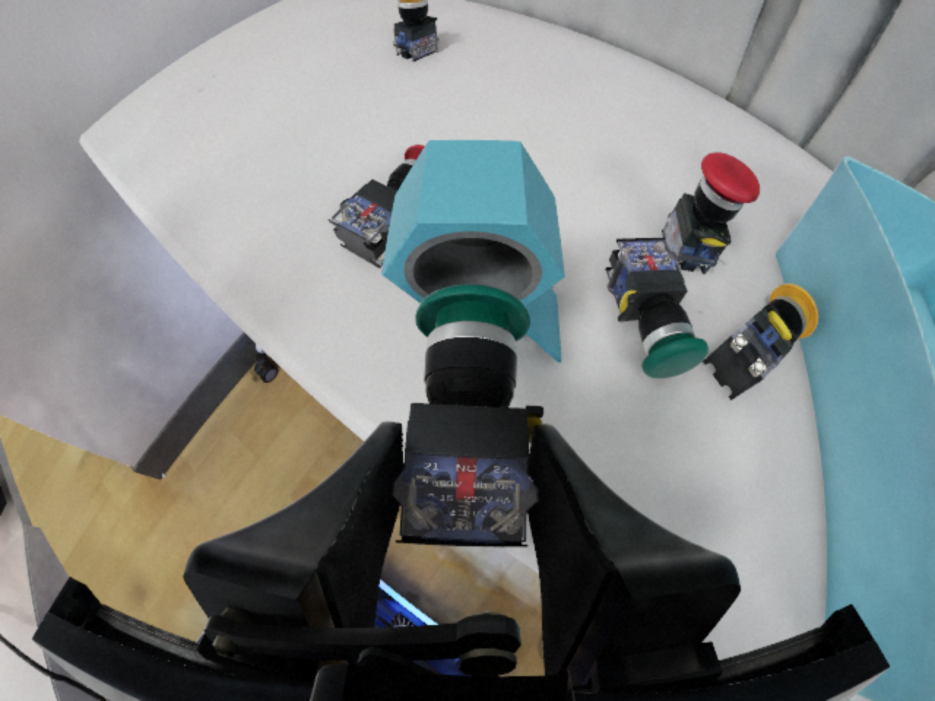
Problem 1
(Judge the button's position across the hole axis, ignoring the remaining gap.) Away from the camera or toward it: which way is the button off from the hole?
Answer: toward

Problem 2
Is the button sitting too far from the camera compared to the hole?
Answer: No
